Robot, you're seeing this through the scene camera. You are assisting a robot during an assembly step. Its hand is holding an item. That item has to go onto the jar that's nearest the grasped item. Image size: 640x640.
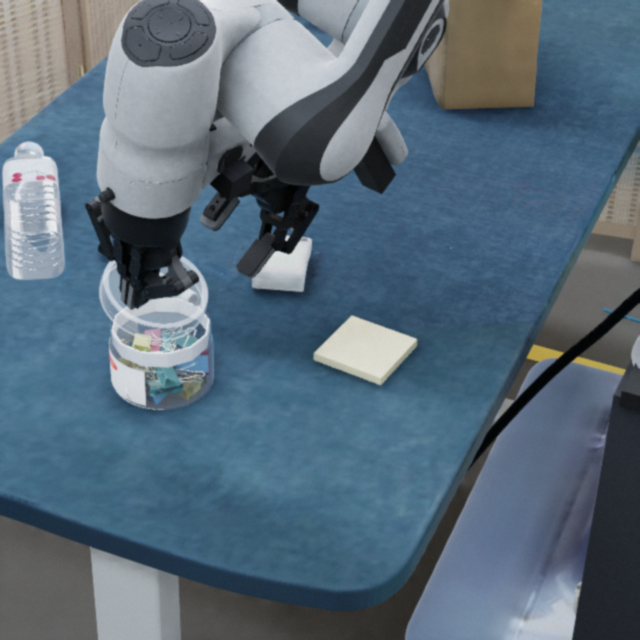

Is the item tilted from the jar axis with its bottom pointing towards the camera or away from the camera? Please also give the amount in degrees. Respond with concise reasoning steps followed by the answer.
Bottom at (152, 299)
10 mm back along its center line: (154, 292)
If it were straight, that would be at (151, 290)
The difference has a component of 1.6 px towards the camera
At about 0.6 px/mm, that's 1.6 / 0.6 = 2.7 mm
Its rear end leans asin(2.7 / 10) = 16° that way, so its bottom points away from the camera
Final answer: 16° away
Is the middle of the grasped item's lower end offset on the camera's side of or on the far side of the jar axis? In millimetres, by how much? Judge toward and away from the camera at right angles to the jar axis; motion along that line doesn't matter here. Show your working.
Bottom at (152, 299), jar at (160, 324)
Gap along the axis ≈ 23.6 mm
Pushed straight on, it lands at (153, 319)
Its miss has a component of 5.8 px away from the camera
Scale that way ≈ 0.61 px/mm
Offset = 5.8 / 0.61 = 9.5 mm
Final answer: 9.5 mm to the far side
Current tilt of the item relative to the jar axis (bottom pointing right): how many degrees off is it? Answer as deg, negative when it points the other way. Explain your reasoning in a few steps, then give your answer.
Bottom at (152, 299)
10 mm back along its center line: (154, 292)
If it were straight, that would be at (151, 290)
The difference has a component of 2.5 px right
At about 1.07 px/mm, that's 2.5 / 1.07 = 2.3 mm
Its rear end leans asin(2.3 / 10) = 13° that way, so its bottom points left
Final answer: -13
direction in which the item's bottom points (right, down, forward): [-0.28, 0.62, 0.73]
